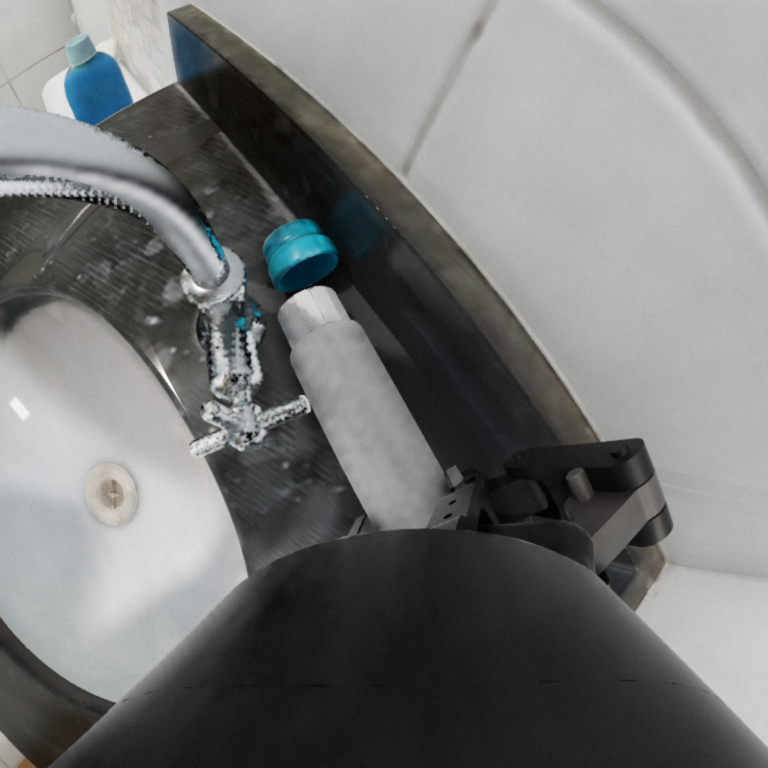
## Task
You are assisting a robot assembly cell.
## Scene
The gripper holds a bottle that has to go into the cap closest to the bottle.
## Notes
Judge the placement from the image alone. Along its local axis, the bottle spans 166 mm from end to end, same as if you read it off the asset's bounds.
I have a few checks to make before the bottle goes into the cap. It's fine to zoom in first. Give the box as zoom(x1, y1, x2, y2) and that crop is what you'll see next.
zoom(170, 200, 520, 550)
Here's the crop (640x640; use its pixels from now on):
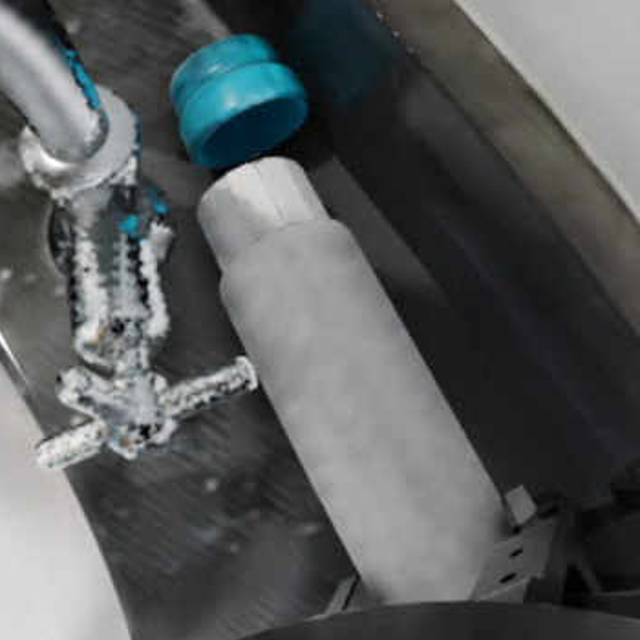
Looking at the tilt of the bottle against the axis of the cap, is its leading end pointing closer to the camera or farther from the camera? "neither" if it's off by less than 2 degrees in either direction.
farther
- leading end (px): (250, 195)
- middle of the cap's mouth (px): (253, 132)
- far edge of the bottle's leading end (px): (263, 218)
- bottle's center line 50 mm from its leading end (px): (326, 341)
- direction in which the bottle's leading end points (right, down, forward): [-0.47, -0.85, 0.25]
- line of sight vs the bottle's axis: 60 degrees
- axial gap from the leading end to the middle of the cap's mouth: 17.0 mm
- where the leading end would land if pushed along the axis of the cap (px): (225, 147)
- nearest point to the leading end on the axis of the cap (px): (278, 180)
